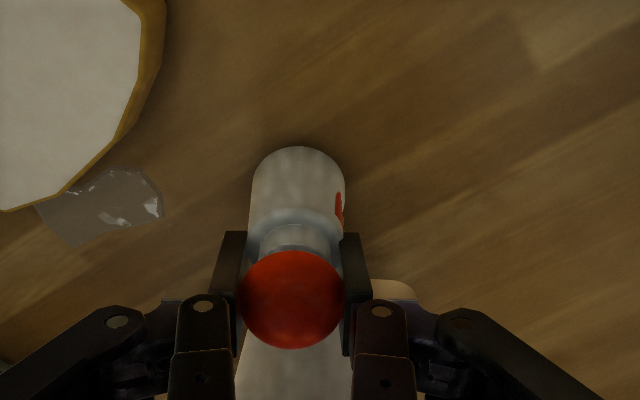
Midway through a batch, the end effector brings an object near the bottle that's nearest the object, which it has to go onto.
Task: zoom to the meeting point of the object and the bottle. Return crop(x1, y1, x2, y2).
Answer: crop(220, 220, 380, 380)
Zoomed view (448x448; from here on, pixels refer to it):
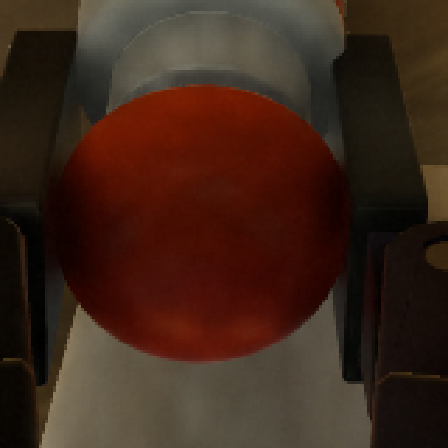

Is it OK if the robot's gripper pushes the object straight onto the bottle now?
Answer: Not yet. Swing the object's tail end 8° to the far side, pivoting on its leading end. Shift the object 2.4 mm to the near side. Then push it straight on.

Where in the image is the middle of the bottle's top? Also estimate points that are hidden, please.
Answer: (207, 151)

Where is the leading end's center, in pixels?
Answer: (202, 207)

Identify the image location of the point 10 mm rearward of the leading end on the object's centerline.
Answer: (201, 267)

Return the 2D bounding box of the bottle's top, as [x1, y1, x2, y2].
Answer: [102, 67, 312, 228]

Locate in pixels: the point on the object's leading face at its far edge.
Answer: (196, 322)

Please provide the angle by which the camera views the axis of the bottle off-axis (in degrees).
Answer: 40°

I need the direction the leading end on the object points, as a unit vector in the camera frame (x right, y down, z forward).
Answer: [-0.04, -0.42, 0.91]

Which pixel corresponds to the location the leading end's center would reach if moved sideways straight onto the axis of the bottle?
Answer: (205, 189)

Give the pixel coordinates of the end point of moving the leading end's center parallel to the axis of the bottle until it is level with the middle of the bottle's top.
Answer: (204, 168)
